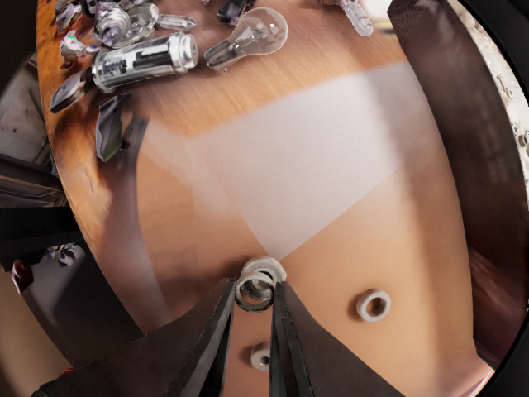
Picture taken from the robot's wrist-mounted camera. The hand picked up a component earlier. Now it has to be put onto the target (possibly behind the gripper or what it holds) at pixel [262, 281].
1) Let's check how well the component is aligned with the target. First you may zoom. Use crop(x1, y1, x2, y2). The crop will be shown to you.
crop(220, 240, 320, 340)
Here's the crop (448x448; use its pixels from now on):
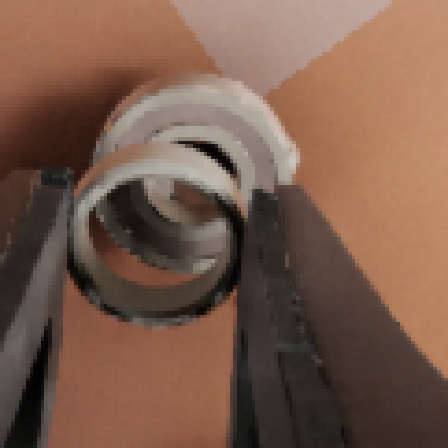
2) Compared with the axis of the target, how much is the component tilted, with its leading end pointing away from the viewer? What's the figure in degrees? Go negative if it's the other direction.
0
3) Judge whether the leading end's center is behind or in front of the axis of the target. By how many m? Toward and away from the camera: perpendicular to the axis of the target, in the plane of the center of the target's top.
Behind, 0.002 m
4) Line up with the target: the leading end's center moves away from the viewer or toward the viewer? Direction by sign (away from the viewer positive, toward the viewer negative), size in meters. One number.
-0.002
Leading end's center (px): (158, 222)
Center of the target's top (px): (191, 184)
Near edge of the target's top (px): (201, 86)
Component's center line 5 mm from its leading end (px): (155, 241)
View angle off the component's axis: 22°
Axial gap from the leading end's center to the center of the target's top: 0.007 m
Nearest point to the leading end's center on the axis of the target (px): (190, 207)
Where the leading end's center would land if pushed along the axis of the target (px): (161, 198)
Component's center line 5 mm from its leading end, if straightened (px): (155, 240)
